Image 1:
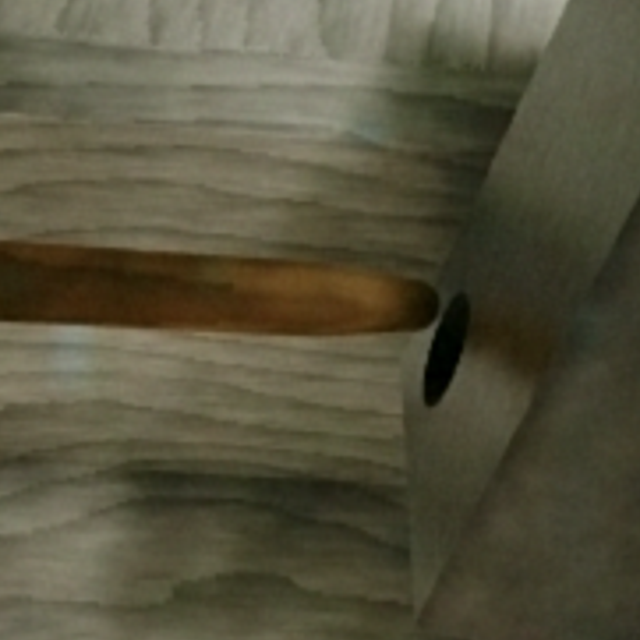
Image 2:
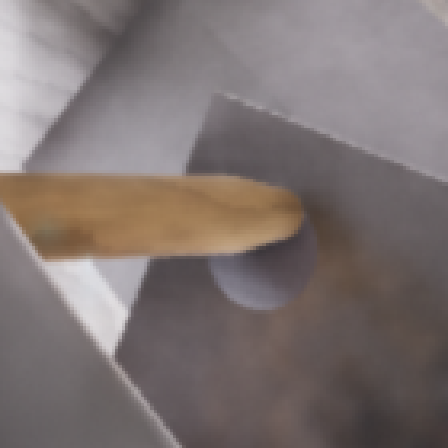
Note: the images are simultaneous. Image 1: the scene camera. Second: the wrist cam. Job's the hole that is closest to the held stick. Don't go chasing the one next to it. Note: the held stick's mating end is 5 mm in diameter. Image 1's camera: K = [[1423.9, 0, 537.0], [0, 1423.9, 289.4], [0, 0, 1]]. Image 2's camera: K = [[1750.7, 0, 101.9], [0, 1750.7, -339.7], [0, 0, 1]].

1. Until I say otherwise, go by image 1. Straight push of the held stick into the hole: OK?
Not yet. Swing the held stick's back end 13° up in the image and 5° away from the camera, pivoting on its leading end. Shift the held stick 2.6 mm down in the image and 2.0 mm toward the camera. Then push it straight in.
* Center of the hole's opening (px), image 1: x=445, y=348
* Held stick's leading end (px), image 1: x=438, y=306
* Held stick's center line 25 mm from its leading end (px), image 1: x=53, y=284
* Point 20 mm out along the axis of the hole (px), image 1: x=150, y=258
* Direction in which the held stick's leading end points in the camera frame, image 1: [0.92, 0.06, 0.39]
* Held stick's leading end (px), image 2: x=289, y=213
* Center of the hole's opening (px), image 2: x=262, y=249
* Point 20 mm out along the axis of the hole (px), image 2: x=171, y=213
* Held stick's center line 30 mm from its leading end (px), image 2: x=46, y=216
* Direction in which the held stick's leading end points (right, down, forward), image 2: [0.55, 0.24, 0.80]
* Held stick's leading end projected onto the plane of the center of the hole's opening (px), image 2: x=292, y=214
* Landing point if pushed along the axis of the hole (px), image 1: x=449, y=310
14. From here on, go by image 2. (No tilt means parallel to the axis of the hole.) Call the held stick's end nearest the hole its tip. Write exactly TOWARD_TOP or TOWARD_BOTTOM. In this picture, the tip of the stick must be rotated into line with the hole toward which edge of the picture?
TOWARD_BOTTOM
